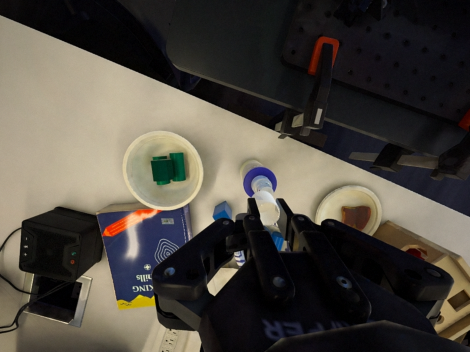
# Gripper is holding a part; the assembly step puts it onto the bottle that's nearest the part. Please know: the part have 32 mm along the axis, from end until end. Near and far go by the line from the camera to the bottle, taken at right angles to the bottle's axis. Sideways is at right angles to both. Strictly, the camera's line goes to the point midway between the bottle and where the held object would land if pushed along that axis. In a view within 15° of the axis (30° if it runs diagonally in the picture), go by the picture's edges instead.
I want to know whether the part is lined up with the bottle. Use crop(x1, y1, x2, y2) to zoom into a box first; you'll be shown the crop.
crop(200, 160, 300, 260)
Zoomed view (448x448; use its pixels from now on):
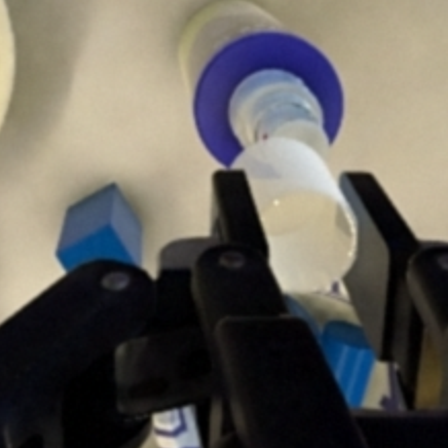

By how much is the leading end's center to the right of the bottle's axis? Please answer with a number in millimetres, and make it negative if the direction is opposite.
-9.4

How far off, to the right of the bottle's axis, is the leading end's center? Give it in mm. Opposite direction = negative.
-9.4

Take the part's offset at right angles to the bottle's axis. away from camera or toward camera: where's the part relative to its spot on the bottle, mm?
toward camera, 5.7 mm

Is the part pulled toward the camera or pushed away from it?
pulled
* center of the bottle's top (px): (298, 150)
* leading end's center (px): (277, 189)
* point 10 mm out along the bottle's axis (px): (305, 161)
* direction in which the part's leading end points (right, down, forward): [-0.02, -0.18, 0.98]
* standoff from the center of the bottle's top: 33.1 mm
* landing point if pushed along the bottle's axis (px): (258, 149)
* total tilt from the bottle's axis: 0 deg
